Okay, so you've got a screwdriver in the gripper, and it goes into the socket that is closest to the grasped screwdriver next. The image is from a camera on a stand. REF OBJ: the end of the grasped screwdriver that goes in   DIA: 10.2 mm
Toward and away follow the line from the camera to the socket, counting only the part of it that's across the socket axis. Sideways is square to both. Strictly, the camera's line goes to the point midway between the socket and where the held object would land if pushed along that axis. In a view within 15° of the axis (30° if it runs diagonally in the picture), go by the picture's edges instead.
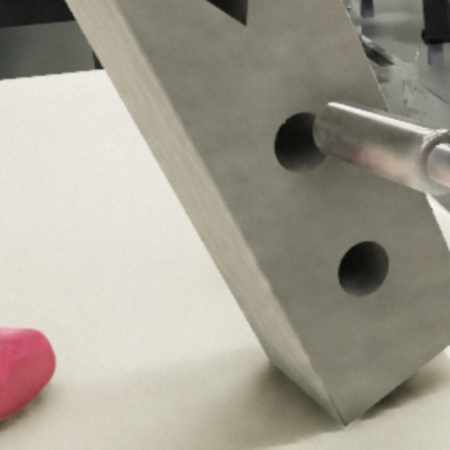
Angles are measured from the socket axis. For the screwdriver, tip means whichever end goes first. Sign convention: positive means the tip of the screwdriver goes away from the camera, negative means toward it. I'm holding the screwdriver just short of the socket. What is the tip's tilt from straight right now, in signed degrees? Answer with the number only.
1.8
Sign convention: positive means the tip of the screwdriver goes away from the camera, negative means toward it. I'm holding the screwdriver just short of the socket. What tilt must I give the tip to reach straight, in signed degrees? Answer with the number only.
-1.8
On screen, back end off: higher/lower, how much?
Higher, 2.4°
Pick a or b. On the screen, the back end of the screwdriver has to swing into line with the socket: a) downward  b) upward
a
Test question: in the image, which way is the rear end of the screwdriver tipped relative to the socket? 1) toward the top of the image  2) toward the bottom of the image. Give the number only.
1
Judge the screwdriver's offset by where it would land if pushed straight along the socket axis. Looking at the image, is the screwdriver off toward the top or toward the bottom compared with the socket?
It's off toward the top of the image.
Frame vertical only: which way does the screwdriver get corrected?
Toward the bottom
